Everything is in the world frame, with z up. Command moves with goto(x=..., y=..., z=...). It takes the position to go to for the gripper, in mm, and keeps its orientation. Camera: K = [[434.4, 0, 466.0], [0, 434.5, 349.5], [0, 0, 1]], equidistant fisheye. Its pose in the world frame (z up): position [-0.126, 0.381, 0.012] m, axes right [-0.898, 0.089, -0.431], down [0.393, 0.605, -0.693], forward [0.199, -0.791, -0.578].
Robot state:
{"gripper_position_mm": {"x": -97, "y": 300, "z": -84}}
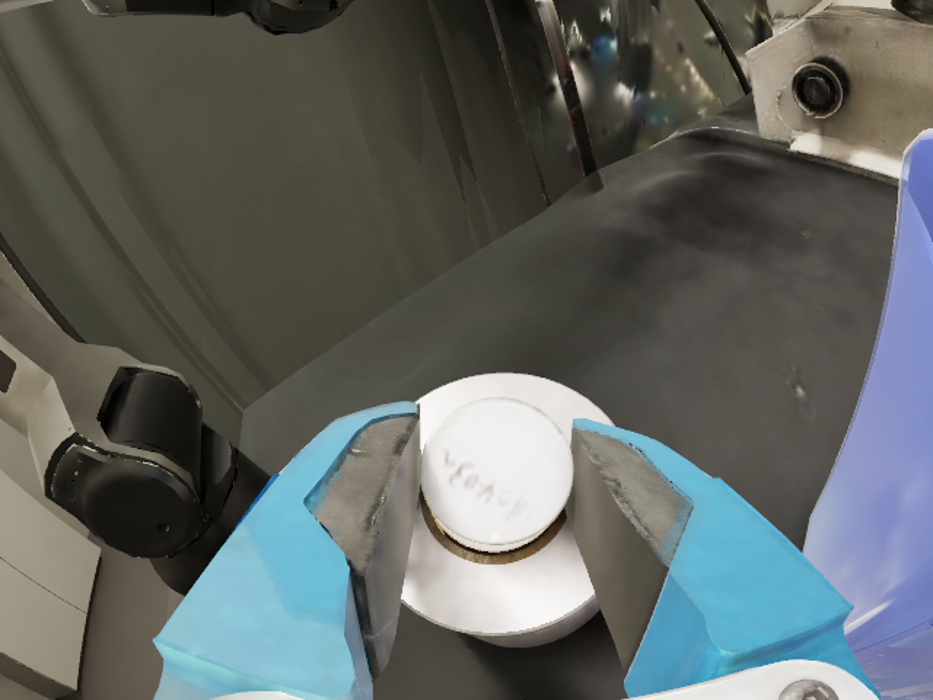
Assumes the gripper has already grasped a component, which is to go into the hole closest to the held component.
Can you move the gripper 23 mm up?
goto(x=-97, y=300, z=-61)
